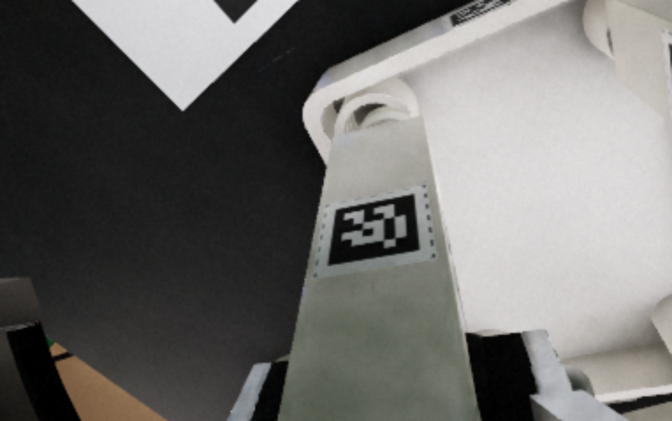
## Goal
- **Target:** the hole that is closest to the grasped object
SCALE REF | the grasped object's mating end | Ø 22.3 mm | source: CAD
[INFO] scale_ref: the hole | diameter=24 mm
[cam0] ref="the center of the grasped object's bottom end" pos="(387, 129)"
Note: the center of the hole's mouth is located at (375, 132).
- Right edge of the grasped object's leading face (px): (413, 133)
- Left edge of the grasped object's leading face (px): (361, 125)
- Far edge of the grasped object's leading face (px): (382, 152)
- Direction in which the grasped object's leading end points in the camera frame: [0.08, -0.56, 0.82]
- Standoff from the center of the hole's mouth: 1.4 mm
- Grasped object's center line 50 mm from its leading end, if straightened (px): (376, 198)
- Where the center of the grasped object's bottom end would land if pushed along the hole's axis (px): (387, 128)
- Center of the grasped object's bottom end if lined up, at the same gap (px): (375, 134)
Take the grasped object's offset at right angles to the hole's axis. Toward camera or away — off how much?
2.9 mm toward the camera.
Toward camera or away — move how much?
2.9 mm away from the camera.
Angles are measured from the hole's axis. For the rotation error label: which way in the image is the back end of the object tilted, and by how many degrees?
Right, 5°
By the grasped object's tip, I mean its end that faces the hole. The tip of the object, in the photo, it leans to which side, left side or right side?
left
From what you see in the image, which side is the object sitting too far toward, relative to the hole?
The right
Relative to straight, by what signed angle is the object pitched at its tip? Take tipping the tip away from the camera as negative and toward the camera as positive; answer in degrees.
+3°
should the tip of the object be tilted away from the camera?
yes
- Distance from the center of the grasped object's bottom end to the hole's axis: 5.2 mm
